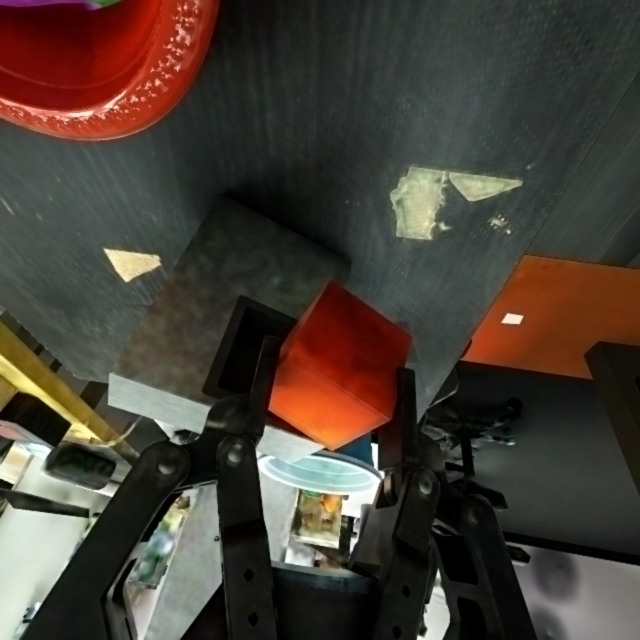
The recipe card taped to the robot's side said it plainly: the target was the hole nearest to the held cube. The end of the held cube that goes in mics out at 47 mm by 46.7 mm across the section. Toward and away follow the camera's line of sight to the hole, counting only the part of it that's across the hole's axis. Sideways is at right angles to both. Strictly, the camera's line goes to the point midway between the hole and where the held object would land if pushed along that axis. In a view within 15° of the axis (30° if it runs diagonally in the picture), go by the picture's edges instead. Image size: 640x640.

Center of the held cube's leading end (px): [309, 387]
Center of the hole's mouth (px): [278, 360]
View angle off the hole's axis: 34°
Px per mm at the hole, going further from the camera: 1.6
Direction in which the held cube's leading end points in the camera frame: [-0.46, 0.52, 0.72]
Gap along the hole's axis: 0.69 cm
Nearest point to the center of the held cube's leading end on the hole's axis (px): [283, 355]

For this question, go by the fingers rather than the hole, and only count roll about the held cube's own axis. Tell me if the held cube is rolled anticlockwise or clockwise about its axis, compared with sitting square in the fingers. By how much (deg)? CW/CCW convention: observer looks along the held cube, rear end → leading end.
Clockwise, 18°

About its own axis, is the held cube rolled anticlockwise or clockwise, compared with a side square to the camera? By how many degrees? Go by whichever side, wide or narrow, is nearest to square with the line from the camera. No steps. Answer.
Anticlockwise, 20°

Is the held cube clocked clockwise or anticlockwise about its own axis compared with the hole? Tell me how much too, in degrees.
Clockwise, 14°
